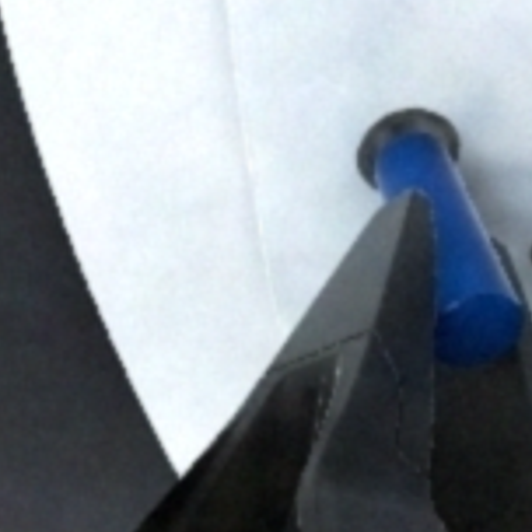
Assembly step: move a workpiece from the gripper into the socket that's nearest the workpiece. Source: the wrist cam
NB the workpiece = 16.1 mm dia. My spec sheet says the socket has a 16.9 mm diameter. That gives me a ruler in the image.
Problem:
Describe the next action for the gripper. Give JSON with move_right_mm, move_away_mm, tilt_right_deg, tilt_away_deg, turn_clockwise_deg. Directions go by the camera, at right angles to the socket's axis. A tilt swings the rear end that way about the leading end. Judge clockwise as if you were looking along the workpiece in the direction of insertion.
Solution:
{"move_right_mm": 0.2, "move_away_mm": -1.9, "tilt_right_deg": 0, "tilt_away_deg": 0, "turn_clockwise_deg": 0}
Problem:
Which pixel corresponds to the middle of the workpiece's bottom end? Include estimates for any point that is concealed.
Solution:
(410, 164)
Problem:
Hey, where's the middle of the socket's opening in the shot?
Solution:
(408, 155)
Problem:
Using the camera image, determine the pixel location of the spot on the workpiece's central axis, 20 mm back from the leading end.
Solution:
(432, 220)
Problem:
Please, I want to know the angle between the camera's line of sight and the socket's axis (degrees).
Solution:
33
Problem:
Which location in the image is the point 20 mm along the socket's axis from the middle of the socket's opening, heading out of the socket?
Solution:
(429, 210)
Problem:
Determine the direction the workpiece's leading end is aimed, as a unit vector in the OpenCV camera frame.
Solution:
[-0.20, -0.57, 0.79]
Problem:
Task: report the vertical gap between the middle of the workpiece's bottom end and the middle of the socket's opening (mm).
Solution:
0.7
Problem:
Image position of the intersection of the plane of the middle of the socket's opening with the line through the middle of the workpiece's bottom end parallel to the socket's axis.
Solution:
(410, 162)
